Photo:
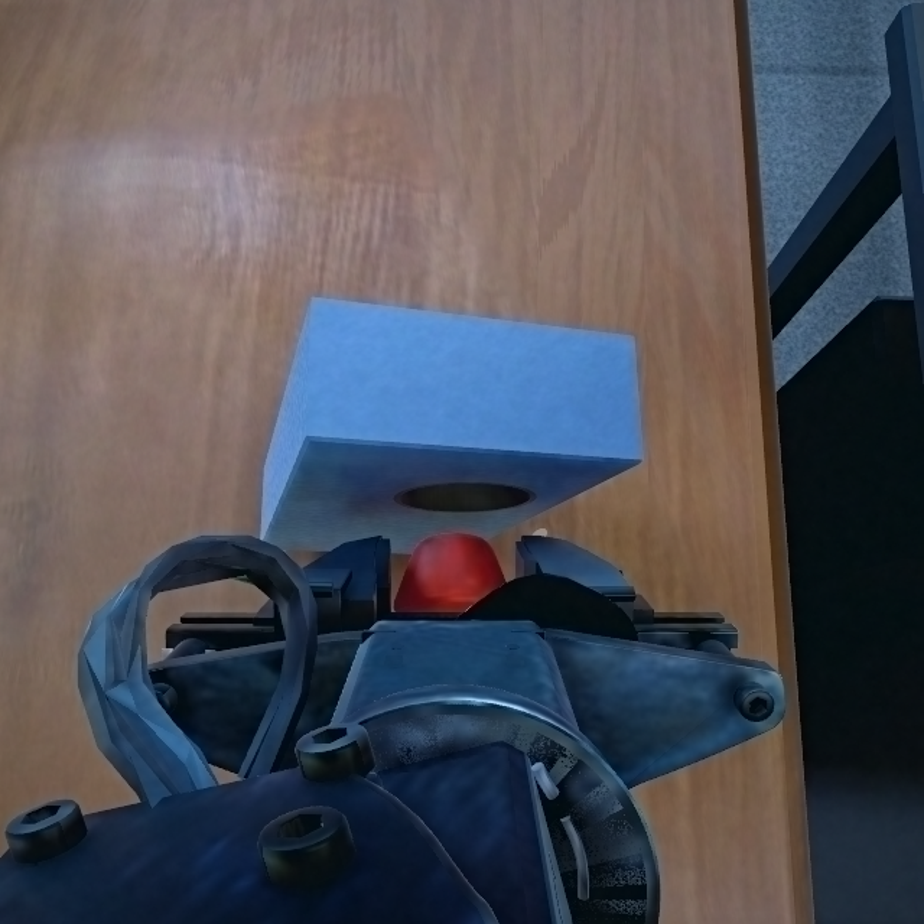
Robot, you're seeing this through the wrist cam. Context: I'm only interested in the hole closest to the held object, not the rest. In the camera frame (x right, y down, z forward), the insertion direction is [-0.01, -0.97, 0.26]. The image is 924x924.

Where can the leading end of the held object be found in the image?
(453, 536)
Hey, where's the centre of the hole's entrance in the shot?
(465, 498)
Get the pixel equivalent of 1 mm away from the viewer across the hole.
1.0
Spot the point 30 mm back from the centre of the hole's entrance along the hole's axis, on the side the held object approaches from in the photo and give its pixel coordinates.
(467, 641)
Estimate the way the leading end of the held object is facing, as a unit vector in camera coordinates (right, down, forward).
[-0.01, -0.94, 0.34]
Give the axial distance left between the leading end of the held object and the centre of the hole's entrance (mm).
7 mm
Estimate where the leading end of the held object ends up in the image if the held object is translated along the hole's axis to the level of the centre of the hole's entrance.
(453, 506)
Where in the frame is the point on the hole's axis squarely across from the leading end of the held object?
(465, 530)
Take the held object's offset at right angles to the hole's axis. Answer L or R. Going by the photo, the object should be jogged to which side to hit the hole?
R
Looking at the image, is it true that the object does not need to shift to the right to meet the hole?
No
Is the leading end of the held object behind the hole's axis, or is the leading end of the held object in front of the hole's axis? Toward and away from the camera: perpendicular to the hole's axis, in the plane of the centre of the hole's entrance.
behind
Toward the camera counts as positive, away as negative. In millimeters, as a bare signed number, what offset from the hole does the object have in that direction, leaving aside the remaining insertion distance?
-8
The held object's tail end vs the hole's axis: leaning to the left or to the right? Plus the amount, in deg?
0 degrees
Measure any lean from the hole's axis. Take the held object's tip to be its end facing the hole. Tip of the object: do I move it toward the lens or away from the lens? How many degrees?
Toward the lens, 5°
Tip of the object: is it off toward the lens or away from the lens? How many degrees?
Away from the lens, 5°
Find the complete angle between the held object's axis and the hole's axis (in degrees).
5 degrees
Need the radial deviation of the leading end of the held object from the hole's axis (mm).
8 mm
